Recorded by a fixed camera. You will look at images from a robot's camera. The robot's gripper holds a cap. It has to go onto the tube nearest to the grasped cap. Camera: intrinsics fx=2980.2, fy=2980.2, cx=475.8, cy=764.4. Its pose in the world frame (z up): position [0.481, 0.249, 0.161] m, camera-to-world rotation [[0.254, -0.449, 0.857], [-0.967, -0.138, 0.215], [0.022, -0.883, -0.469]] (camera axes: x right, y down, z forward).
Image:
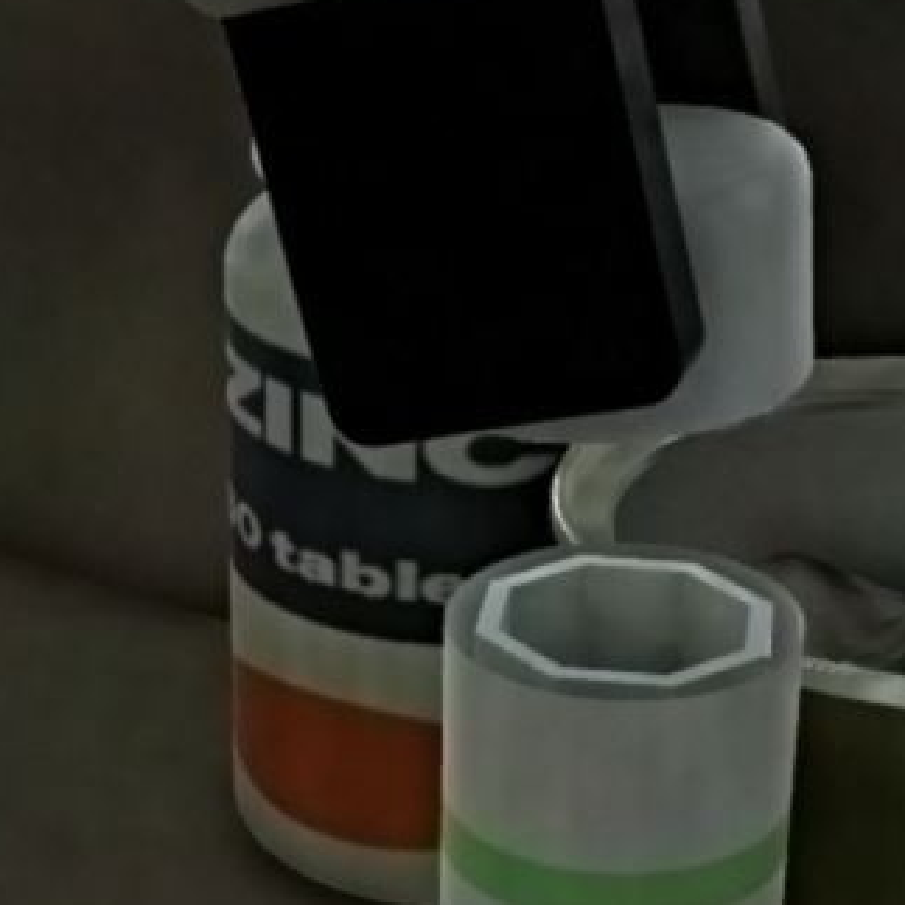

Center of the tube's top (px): (625, 617)
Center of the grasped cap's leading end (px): (619, 372)
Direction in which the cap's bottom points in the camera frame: [0.06, 0.89, 0.46]
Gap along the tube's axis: 15 mm
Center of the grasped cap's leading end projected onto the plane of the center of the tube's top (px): (608, 598)
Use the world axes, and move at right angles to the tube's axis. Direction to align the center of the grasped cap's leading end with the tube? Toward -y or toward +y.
-y
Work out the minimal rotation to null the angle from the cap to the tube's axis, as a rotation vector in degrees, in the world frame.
[5, 0, 0]
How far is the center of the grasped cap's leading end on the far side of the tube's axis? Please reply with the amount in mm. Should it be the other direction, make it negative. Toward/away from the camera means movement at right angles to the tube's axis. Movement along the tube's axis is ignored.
+3
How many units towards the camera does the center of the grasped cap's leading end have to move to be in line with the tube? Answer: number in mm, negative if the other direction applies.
+3
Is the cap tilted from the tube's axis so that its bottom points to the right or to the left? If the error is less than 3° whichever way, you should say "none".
Right
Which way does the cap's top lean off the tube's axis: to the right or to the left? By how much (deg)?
Left, 5°
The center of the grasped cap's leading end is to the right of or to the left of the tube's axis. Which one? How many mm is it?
Left, 1 mm
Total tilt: 5°
